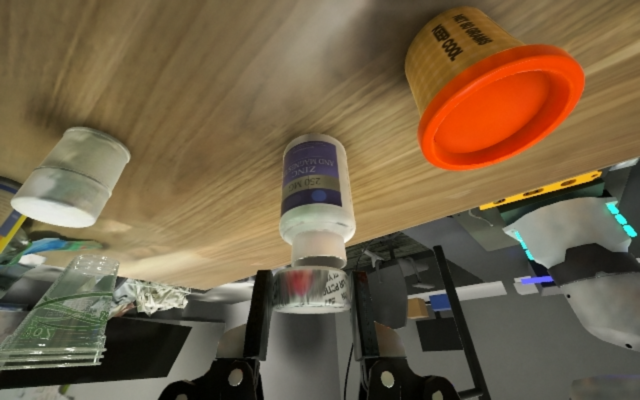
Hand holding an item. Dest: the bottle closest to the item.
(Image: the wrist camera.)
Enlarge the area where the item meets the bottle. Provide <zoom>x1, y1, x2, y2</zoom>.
<zoom>260, 190, 400, 330</zoom>
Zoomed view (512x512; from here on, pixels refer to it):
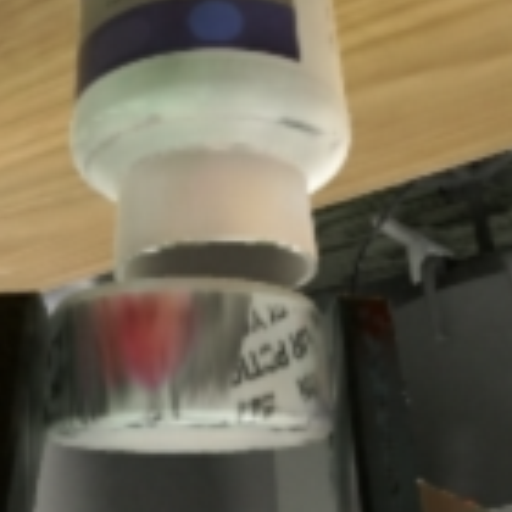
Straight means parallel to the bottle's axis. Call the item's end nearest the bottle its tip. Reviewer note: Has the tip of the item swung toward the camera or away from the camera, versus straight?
The tip has swung 4° toward the camera.
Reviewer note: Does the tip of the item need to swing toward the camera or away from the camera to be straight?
The tip needs to swing 4° away from the camera.
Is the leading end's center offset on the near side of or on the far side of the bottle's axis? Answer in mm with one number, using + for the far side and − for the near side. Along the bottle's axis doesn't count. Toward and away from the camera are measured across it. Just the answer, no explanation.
-2
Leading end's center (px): [185, 306]
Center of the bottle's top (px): [216, 274]
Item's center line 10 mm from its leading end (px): [185, 379]
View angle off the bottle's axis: 72°
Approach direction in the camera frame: [-0.04, -0.84, 0.55]
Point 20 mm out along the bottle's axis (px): [221, 417]
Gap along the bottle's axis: 5 mm
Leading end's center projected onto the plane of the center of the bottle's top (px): [184, 272]
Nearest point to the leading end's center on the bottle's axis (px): [217, 308]
